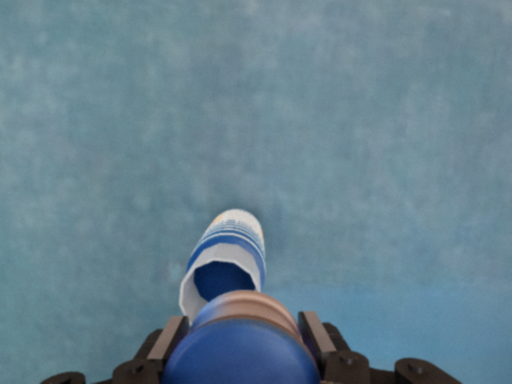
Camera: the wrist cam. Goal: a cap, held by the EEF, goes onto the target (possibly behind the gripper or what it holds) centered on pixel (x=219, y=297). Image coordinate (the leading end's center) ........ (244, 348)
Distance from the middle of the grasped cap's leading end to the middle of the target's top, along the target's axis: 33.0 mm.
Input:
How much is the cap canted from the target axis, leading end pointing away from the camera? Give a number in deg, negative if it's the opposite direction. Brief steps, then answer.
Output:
Leading end at (244, 348)
20 mm back along its center line: (242, 372)
If it were straight, that would be at (243, 377)
The difference has a component of 4.7 px towards the camera
At about 2.79 px/mm, that's 4.7 / 2.79 = 1.7 mm
Its tail end leans asin(1.7 / 20) = 5° that way, so its leading end points away from the camera
Answer: +5

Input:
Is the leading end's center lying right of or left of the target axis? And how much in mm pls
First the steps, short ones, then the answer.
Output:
Leading end at (244, 348), target at (219, 297)
Gap along the axis ≈ 33.0 mm
Pushed straight on, it lands at (246, 314)
Its miss has a component of 28.3 px right
Scale that way ≈ 2.03 px/mm
Offset = 28.3 / 2.03 = 13.9 mm
Answer: 13.9 mm right

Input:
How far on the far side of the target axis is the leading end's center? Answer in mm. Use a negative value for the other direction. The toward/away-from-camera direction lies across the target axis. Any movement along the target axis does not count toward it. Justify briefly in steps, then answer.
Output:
Leading end at (244, 348), target at (219, 297)
Gap along the axis ≈ 33.0 mm
Pushed straight on, it lands at (246, 314)
Its miss has a component of 13.0 px away from the camera
Scale that way ≈ 1.98 px/mm
Offset = 13.0 / 1.98 = 6.6 mm
Answer: +6.6

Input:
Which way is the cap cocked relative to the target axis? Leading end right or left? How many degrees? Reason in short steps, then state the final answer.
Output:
Leading end at (244, 348)
20 mm back along its center line: (242, 372)
If it were straight, that would be at (243, 377)
The difference has a component of 1.0 px left
At about 2.89 px/mm, that's 1.0 / 2.89 = 0.3 mm
Its tail end leans asin(0.3 / 20) = 1° that way, so its leading end points right
Answer: 1 degree right

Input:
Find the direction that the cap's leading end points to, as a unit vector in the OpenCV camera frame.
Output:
[0.00, 0.02, 1.00]

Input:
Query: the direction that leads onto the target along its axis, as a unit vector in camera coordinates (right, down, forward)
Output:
[-0.01, -0.07, 1.00]
